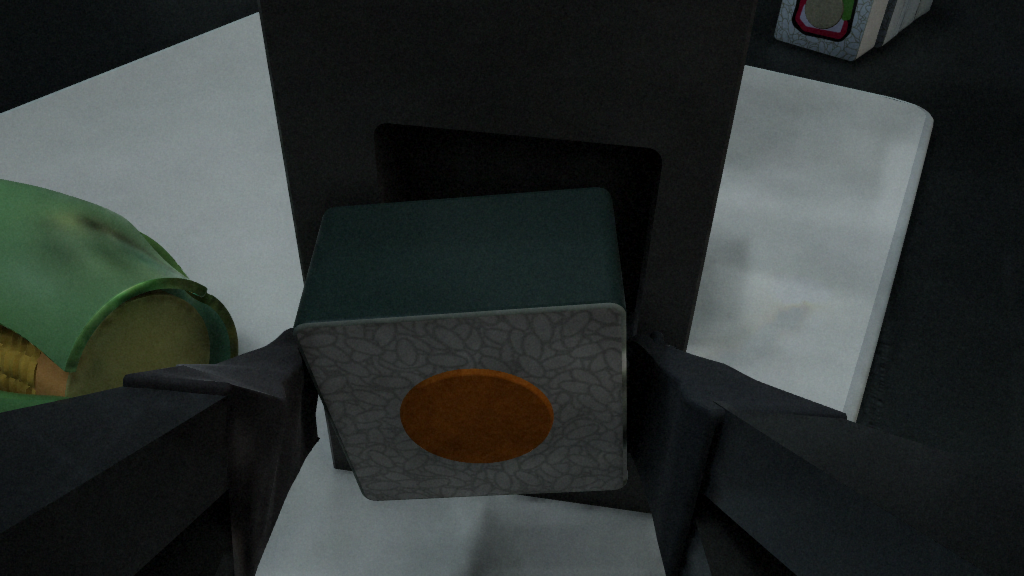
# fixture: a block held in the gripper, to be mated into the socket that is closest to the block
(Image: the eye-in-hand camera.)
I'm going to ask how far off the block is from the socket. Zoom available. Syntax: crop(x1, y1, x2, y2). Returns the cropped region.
crop(310, 40, 820, 550)
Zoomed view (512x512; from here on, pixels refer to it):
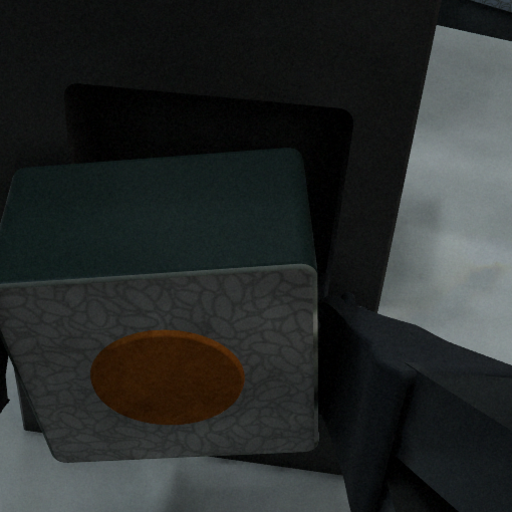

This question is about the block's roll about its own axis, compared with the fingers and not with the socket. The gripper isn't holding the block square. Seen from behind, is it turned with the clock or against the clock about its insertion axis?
It's turned against the clock.

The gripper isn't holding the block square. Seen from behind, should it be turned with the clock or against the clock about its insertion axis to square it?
It should be turned with the clock.

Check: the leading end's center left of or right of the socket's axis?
Left

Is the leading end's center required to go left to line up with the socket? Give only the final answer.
No

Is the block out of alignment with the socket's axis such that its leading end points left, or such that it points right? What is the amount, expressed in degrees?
Left, 10.1°

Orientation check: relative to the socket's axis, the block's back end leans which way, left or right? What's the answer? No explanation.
Right

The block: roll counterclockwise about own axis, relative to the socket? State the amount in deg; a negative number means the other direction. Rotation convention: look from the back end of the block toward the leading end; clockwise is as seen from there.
6.6

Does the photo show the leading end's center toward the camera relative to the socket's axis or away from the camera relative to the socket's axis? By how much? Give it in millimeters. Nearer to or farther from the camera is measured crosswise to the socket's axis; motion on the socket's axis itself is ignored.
Away, 3.4 mm

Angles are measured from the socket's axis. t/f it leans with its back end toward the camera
false

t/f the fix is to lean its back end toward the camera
true

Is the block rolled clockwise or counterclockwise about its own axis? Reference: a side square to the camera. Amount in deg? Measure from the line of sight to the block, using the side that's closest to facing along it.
Counterclockwise, 9.0°

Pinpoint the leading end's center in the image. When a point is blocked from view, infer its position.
[173, 253]

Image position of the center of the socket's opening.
[202, 216]

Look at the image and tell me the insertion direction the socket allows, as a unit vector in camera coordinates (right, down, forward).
[0.16, -0.60, 0.79]

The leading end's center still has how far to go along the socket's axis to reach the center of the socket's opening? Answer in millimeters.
5.7 mm

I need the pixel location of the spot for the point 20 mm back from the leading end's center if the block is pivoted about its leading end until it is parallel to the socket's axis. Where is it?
[142, 352]

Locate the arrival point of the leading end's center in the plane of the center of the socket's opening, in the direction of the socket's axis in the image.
[180, 230]
